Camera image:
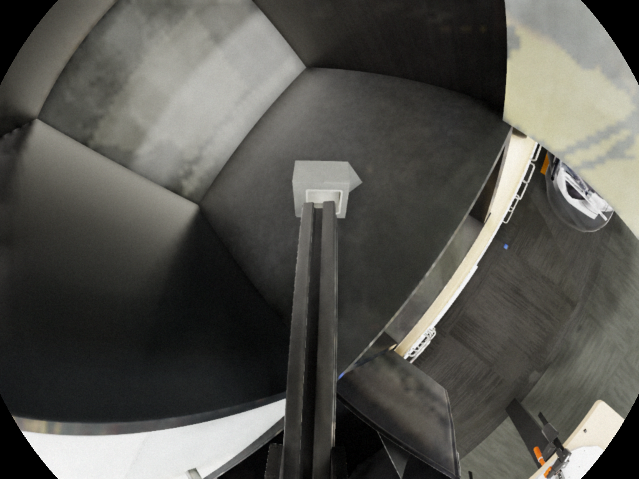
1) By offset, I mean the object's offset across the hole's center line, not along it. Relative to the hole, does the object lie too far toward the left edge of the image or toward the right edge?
It lies too far toward the left edge.
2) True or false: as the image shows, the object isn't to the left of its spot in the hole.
False
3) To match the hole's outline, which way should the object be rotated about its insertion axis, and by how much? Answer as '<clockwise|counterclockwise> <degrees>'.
clockwise 8
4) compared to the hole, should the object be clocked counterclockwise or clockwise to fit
clockwise
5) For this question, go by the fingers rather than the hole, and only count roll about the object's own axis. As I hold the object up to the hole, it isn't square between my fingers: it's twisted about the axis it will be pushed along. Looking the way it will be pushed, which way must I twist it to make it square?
Clockwise
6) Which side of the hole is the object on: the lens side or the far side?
the lens side
